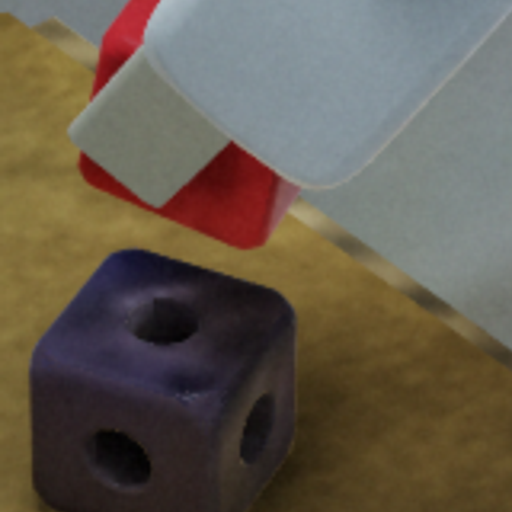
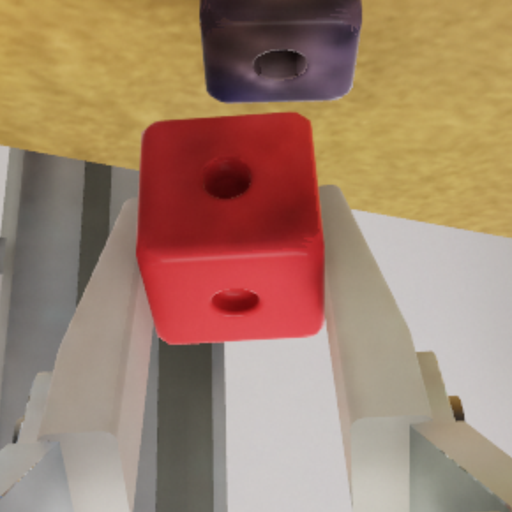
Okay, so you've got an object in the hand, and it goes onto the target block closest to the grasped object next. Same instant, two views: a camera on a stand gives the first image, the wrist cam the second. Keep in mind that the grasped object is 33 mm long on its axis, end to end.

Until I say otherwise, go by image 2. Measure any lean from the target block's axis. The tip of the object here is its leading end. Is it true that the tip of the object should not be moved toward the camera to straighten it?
No
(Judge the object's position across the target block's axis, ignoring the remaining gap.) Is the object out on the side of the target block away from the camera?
No
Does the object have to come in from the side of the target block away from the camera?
No
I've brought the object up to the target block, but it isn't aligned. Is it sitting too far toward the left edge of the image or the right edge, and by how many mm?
The left edge, 11.3 mm
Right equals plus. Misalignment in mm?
-11.3 mm
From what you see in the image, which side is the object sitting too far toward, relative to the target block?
The left
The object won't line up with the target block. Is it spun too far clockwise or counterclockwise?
It's spun 2° too far counterclockwise.
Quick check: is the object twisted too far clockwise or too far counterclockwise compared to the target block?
counterclockwise
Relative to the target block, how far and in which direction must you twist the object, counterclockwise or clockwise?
Twist it 2° clockwise.
